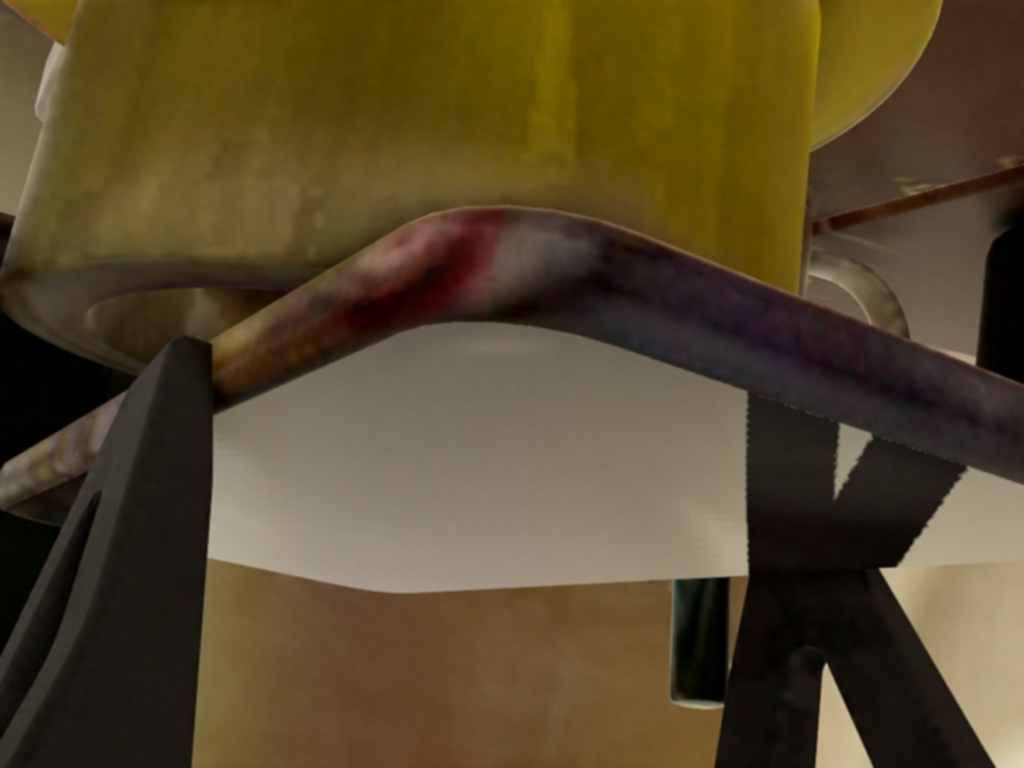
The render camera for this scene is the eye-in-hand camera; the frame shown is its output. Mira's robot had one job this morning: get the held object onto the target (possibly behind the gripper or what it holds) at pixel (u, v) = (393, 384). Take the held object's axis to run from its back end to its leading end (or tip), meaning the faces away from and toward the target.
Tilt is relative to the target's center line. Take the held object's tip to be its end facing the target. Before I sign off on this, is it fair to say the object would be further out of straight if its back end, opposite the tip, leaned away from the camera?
No
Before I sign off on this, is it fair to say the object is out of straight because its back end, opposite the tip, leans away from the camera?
No
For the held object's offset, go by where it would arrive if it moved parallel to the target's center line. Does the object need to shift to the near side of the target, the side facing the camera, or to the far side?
near
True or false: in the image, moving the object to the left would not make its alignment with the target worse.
True
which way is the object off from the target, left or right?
right
